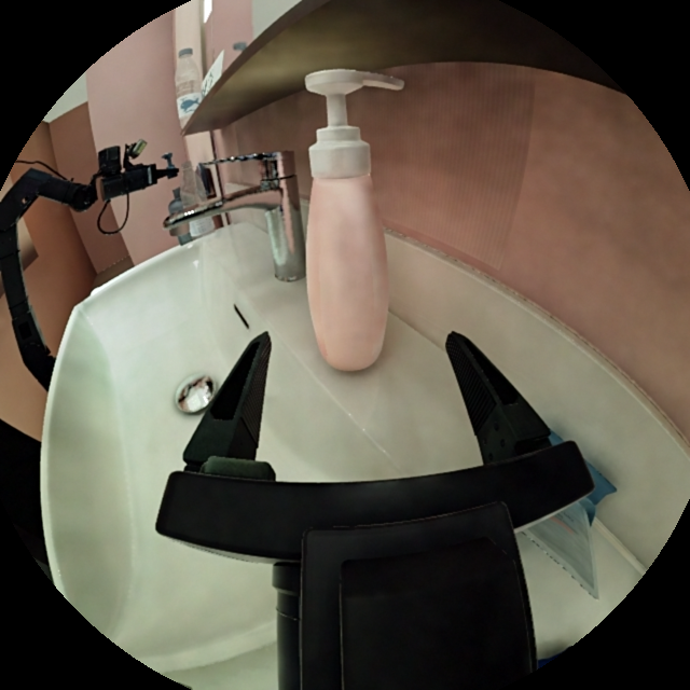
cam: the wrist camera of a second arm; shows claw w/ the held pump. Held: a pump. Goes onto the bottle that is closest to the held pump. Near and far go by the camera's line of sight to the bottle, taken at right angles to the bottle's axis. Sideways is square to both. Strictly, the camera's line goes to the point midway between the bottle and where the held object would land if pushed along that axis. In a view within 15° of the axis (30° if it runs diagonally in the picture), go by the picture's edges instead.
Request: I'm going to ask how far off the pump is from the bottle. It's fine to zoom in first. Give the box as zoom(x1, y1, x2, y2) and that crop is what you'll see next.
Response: zoom(130, 110, 240, 220)
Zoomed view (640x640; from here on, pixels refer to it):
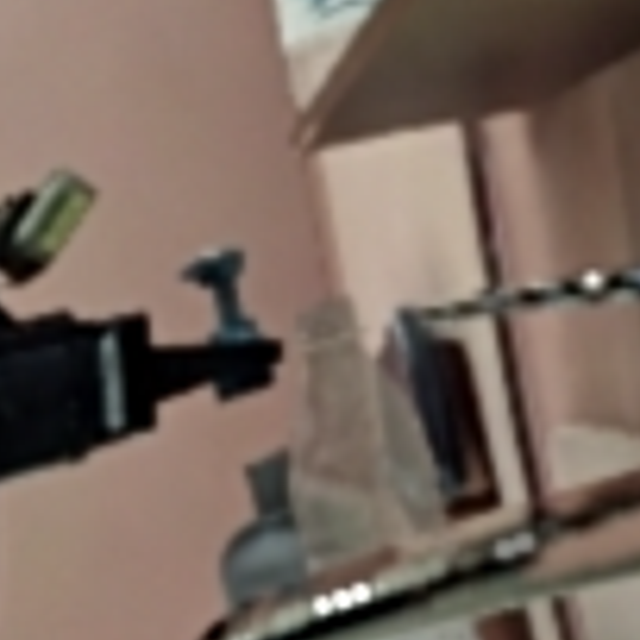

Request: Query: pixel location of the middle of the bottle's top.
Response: [266, 456]

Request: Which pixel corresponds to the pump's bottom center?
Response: [247, 394]

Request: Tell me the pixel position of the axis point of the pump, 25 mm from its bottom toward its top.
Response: [236, 345]

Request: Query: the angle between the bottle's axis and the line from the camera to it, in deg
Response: 86

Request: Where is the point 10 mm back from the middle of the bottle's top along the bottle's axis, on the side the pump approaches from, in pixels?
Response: [261, 436]

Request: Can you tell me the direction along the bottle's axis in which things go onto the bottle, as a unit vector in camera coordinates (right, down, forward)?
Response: [0.03, 0.69, 0.72]

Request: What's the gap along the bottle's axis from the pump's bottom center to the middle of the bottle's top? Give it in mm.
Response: Hard to tell from this far: probably 16 to 95 mm. A closer look would settle it.

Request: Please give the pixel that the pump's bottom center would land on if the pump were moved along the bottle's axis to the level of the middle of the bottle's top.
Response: [263, 457]

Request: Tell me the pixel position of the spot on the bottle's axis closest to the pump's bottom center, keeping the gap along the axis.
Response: [251, 393]
